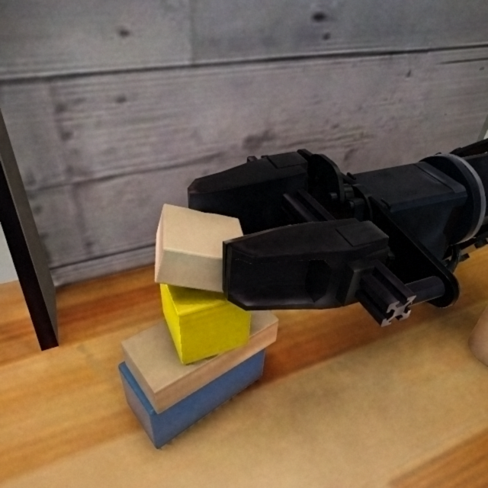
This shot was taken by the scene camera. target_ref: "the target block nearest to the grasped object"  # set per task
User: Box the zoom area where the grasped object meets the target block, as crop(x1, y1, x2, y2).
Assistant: crop(120, 190, 300, 370)
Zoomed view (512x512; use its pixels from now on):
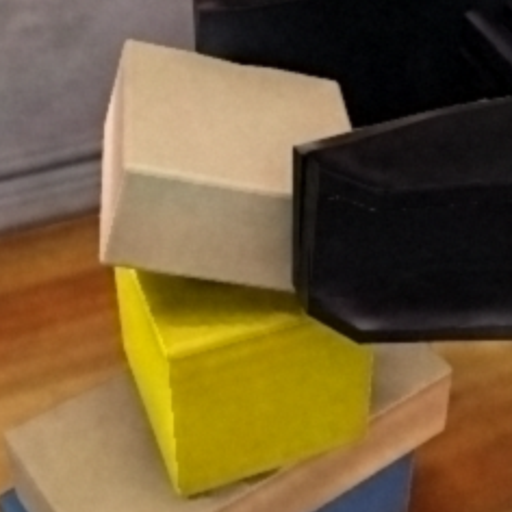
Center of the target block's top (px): (237, 246)
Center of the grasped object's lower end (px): (215, 210)
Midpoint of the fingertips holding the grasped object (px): (244, 146)
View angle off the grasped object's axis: 56°
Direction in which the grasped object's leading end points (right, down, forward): [-0.30, 0.82, 0.49]
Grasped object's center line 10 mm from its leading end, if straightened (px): (212, 148)
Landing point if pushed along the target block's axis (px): (217, 242)
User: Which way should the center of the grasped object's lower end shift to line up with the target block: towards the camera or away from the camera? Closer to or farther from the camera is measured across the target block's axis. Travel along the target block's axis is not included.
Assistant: Towards
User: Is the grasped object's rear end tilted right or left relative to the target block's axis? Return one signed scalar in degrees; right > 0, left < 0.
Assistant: 16
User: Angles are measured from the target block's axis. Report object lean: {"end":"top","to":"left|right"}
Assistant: {"end":"top","to":"right"}
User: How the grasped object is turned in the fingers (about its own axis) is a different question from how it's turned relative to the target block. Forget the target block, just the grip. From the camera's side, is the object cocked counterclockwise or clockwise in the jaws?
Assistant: clockwise
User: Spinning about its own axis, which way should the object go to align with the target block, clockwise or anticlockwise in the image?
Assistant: It should go anticlockwise.
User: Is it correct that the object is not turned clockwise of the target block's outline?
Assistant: No
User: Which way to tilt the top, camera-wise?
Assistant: Toward the camera.
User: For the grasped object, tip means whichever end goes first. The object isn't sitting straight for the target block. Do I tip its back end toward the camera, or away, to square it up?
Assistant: Toward
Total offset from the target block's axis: 0.28 cm
